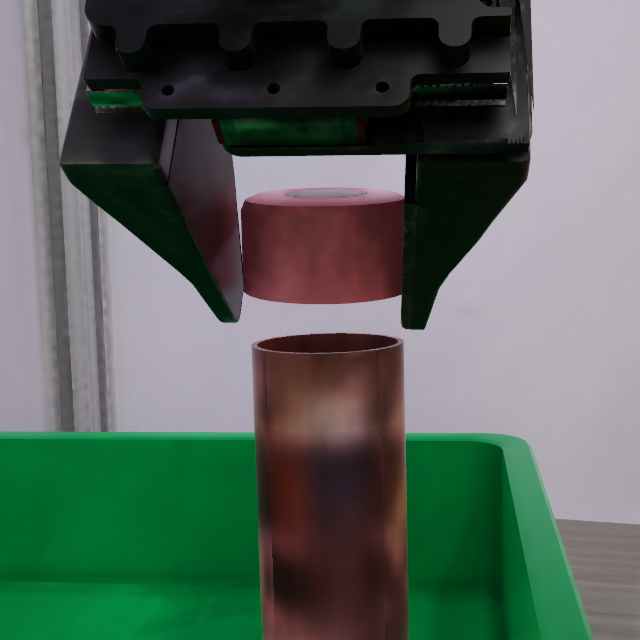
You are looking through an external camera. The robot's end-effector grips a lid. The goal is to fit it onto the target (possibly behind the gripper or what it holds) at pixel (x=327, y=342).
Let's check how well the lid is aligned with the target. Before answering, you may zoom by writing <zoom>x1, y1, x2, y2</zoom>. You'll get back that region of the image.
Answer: <zoom>220, 190, 490, 460</zoom>
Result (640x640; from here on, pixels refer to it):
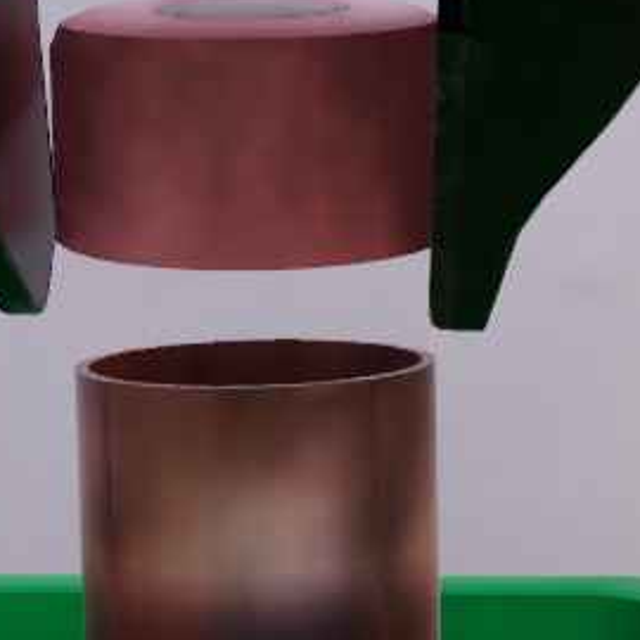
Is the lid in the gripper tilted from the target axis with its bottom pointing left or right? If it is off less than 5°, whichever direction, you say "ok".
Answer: ok
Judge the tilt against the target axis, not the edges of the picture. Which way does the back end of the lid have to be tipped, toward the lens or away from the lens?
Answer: Away from the lens
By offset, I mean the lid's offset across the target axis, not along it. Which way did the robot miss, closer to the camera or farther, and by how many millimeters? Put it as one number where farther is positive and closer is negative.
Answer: -3.5 mm
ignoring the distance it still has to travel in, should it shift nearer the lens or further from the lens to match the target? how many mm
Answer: further from the lens, 3.5 mm
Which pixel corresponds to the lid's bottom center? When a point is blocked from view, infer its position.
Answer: [253, 231]
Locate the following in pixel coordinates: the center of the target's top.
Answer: [254, 361]
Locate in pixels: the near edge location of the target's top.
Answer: [255, 387]
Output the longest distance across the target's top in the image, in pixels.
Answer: 362 px
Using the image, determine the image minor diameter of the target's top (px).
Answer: 49 px
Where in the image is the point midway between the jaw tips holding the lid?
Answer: [262, 209]
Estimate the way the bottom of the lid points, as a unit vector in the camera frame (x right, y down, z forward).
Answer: [0.02, 0.98, 0.22]
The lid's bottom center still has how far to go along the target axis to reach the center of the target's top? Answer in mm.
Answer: 15.2 mm
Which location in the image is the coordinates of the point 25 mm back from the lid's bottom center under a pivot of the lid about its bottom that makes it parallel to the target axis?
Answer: [247, 7]
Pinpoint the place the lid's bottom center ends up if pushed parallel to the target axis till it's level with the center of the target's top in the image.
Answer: [256, 365]
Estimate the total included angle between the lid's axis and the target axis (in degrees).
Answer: 6.1°
